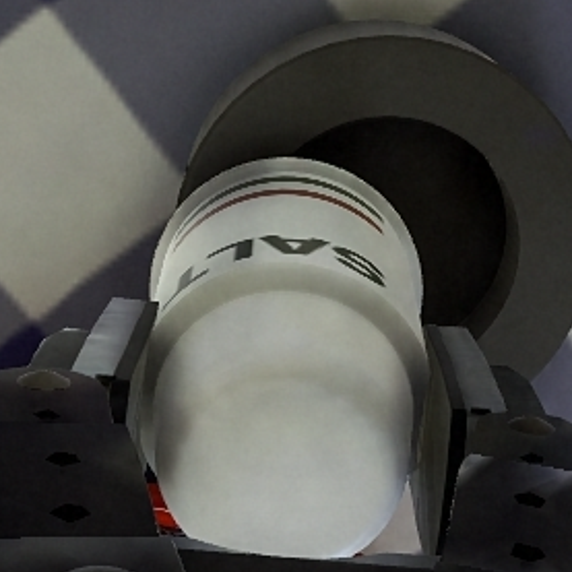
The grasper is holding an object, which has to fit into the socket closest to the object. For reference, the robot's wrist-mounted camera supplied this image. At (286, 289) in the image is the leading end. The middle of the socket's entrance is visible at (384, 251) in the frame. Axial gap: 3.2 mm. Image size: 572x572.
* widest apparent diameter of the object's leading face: 269 px
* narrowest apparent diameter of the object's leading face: 255 px
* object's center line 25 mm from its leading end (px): (284, 338)
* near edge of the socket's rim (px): (360, 118)
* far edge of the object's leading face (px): (311, 411)
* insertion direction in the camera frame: [-0.02, -0.32, 0.95]
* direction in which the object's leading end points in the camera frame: [0.00, -0.32, 0.95]
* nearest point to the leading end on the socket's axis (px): (386, 257)
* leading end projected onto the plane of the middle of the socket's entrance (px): (285, 283)
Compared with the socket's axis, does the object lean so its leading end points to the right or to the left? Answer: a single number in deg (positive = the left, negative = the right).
-1.4
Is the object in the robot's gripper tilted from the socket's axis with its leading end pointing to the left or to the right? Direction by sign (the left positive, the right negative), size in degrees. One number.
-1.4
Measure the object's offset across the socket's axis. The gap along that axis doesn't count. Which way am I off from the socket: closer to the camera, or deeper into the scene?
Deeper into the scene.
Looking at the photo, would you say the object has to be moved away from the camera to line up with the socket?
No
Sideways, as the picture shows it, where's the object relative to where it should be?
Too far left
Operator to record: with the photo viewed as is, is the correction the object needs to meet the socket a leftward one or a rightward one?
Rightward
